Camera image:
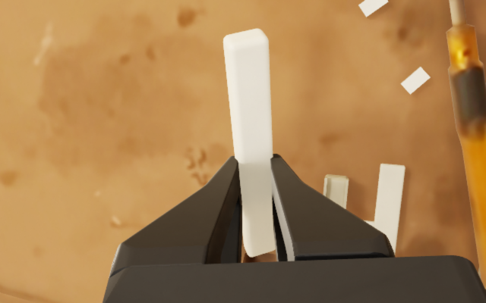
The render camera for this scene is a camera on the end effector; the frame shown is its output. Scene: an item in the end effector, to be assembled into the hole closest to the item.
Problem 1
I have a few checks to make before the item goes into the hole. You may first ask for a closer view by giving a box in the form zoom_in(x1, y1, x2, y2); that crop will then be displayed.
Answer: zoom_in(180, 120, 360, 300)
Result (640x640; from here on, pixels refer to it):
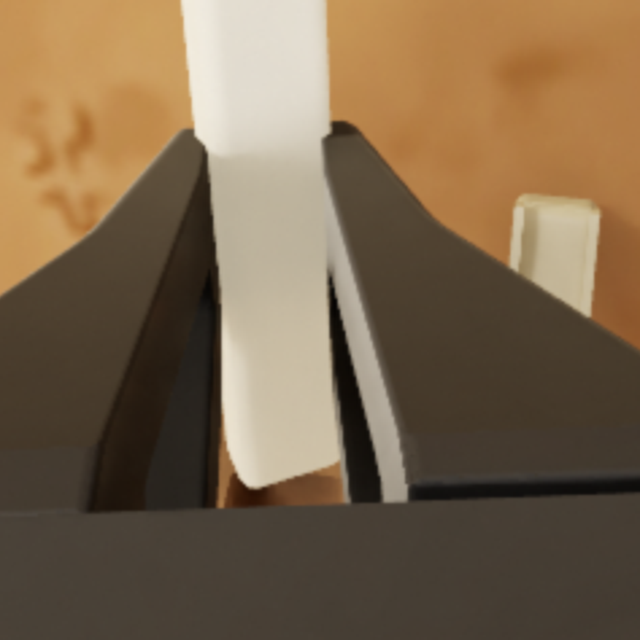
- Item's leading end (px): (285, 457)
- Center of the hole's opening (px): (284, 504)
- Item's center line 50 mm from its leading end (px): (261, 112)
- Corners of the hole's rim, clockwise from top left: (233, 463), (350, 478), (338, 547), (217, 530)
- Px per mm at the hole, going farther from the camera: 7.2
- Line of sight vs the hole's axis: 36.0 degrees
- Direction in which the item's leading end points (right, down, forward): [0.07, 0.75, 0.66]
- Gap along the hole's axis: 13 mm
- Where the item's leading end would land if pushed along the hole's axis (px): (287, 529)
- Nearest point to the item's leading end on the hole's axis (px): (282, 432)
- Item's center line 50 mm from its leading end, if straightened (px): (273, 116)
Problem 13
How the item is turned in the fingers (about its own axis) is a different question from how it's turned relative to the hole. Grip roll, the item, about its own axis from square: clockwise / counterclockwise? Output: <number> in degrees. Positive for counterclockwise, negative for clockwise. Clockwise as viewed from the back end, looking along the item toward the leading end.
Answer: 18.4
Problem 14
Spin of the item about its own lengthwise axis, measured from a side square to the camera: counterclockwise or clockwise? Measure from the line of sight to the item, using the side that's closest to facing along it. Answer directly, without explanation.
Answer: Counterclockwise
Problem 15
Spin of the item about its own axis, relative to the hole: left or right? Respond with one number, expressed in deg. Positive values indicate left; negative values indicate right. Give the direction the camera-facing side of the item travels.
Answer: -29.2
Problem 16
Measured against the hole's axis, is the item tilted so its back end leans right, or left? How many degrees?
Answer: Left, 1.3 degrees
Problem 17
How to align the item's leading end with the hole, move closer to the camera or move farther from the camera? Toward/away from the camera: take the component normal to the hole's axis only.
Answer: Farther
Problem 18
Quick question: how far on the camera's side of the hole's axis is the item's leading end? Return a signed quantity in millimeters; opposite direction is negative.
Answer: 3
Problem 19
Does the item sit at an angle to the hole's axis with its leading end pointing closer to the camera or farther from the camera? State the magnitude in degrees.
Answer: Closer, 0.7 degrees
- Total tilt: 1.5 degrees
